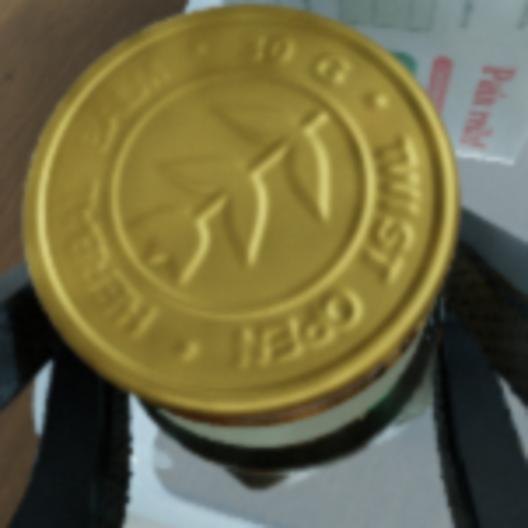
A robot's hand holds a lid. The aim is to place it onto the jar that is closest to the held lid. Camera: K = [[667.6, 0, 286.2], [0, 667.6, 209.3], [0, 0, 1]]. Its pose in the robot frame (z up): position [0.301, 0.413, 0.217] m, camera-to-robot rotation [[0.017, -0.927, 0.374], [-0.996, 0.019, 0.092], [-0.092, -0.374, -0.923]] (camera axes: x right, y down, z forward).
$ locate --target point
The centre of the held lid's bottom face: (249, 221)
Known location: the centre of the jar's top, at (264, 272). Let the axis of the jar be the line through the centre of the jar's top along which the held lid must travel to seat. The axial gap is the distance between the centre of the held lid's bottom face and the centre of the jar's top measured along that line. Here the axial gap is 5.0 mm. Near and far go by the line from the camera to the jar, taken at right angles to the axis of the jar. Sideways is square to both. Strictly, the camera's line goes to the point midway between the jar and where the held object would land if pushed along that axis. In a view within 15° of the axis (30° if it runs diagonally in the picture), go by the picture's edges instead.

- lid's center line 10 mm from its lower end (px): (237, 185)
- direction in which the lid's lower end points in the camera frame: [0.06, 0.34, 0.94]
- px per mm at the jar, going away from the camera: 8.9
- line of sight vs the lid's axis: 19.7°
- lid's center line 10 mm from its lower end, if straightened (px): (233, 181)
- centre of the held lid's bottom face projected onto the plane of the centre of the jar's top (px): (256, 238)
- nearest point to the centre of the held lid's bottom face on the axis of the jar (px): (258, 257)

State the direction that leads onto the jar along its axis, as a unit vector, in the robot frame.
[0.00, 0.00, -1.00]

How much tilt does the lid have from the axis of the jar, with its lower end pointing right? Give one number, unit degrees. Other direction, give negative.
-1.1

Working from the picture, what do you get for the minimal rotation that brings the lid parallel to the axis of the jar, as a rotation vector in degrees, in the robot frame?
[-2, 2, 0]

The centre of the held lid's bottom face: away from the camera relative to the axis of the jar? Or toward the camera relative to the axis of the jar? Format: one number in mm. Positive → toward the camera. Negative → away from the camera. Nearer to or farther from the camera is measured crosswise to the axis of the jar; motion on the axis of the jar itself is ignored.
-4.0

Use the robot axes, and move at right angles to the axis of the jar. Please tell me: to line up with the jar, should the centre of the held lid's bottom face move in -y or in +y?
-y

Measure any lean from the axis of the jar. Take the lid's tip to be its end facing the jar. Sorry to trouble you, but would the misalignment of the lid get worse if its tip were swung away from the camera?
Yes

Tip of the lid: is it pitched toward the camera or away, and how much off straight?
Away, 3.0°
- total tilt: 3.2°
